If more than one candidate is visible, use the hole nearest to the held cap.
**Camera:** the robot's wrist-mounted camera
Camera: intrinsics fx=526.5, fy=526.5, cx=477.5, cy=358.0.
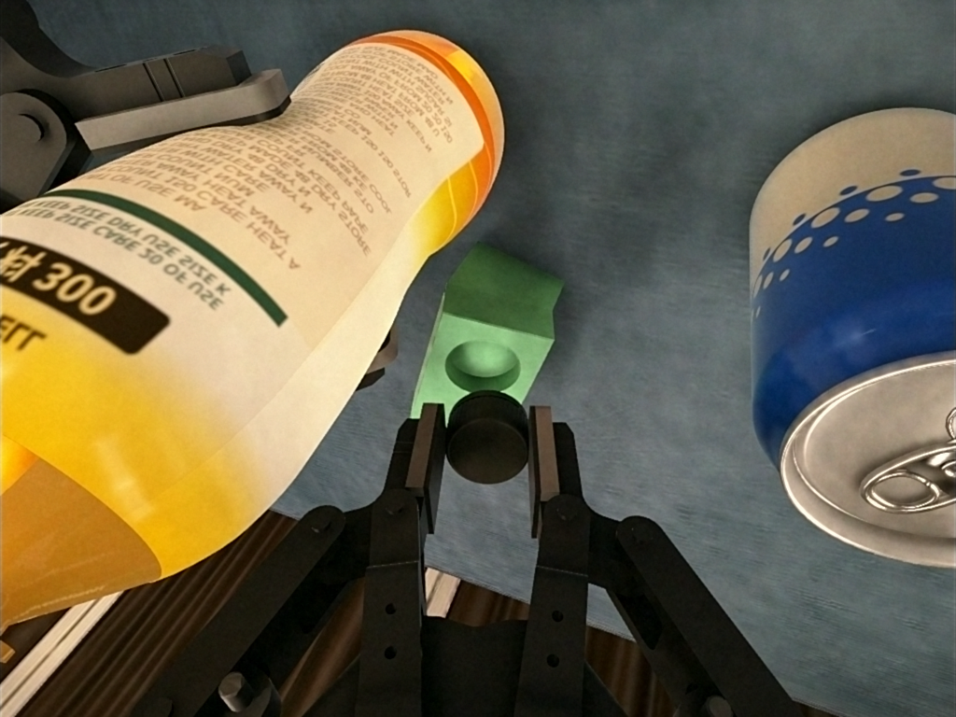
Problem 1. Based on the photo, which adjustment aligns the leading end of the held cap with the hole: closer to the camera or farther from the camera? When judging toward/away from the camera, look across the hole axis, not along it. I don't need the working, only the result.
farther

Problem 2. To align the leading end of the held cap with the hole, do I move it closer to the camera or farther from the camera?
farther

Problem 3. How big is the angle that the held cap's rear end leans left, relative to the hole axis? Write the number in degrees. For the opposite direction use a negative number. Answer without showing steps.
-1

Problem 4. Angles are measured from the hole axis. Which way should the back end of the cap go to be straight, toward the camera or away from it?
Away from the camera, by 15°.
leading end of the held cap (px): [488, 423]
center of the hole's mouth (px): [482, 368]
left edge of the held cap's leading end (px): [448, 421]
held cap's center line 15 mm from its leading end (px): [487, 449]
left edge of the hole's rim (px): [444, 366]
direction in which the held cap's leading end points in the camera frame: [0.02, -0.47, 0.88]
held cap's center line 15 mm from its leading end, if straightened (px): [486, 457]
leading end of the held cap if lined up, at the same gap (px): [478, 426]
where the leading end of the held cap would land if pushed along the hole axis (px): [491, 365]
